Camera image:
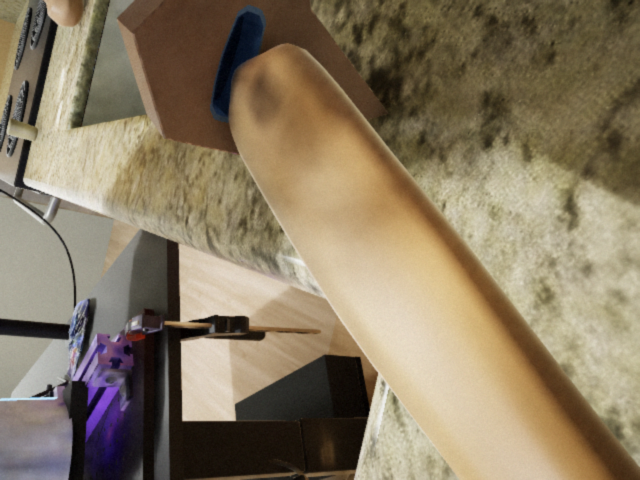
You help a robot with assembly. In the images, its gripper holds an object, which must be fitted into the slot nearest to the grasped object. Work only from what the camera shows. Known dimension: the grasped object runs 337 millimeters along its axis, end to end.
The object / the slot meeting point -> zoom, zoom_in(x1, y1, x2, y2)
zoom_in(150, 0, 490, 340)
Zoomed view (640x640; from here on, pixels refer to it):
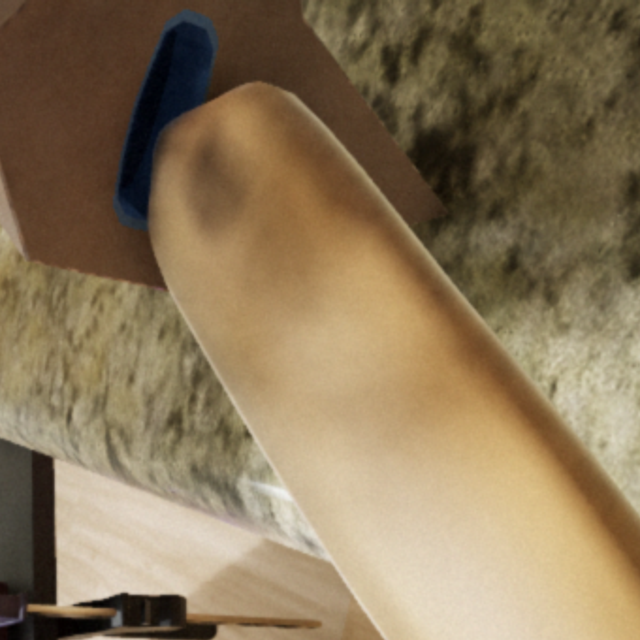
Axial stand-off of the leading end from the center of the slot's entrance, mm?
1 mm
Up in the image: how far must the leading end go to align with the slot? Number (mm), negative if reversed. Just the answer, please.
4
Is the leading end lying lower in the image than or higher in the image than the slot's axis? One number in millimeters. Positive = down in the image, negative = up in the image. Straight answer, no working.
4
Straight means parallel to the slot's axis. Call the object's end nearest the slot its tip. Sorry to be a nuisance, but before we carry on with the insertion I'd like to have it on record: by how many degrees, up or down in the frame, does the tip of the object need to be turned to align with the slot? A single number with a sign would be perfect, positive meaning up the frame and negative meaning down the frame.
-4°
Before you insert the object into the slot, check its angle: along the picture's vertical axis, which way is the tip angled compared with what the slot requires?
Up
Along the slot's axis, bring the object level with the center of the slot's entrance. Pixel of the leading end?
(177, 150)
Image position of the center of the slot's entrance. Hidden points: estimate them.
(163, 124)
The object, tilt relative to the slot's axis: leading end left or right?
right
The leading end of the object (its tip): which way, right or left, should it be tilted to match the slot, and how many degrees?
Left, 7°
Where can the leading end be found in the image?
(180, 152)
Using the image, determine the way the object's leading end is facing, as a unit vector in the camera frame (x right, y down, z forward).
[-0.33, -0.55, 0.77]
